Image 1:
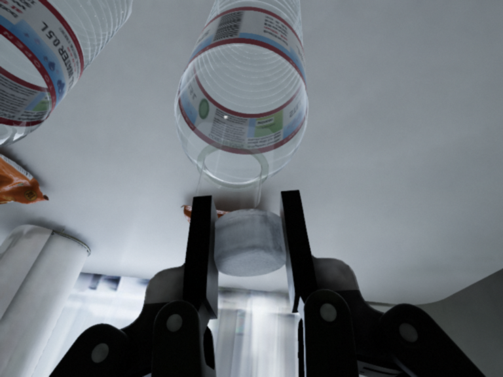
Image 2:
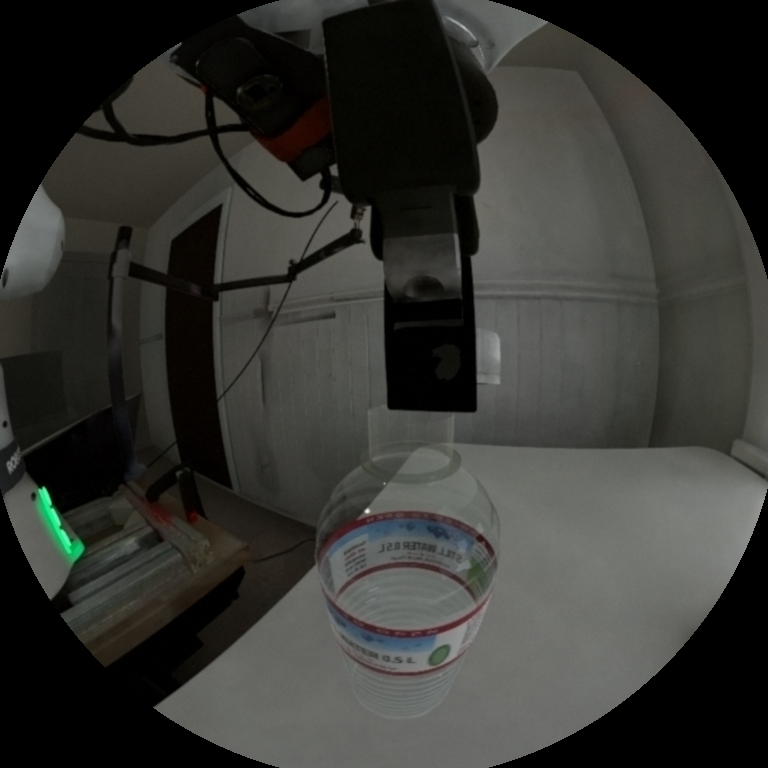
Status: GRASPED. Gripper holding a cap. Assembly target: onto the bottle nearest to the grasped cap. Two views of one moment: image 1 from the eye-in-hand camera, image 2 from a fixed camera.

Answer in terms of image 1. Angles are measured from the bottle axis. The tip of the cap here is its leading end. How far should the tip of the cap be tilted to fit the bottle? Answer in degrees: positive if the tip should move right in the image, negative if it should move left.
+8.4°
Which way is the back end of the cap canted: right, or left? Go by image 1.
It's canted right.
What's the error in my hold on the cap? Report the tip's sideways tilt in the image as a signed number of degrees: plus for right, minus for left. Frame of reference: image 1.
-8.4°
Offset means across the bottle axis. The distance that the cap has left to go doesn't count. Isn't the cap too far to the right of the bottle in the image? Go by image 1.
Yes
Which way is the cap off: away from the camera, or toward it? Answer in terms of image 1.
away
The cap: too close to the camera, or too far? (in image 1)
Too far
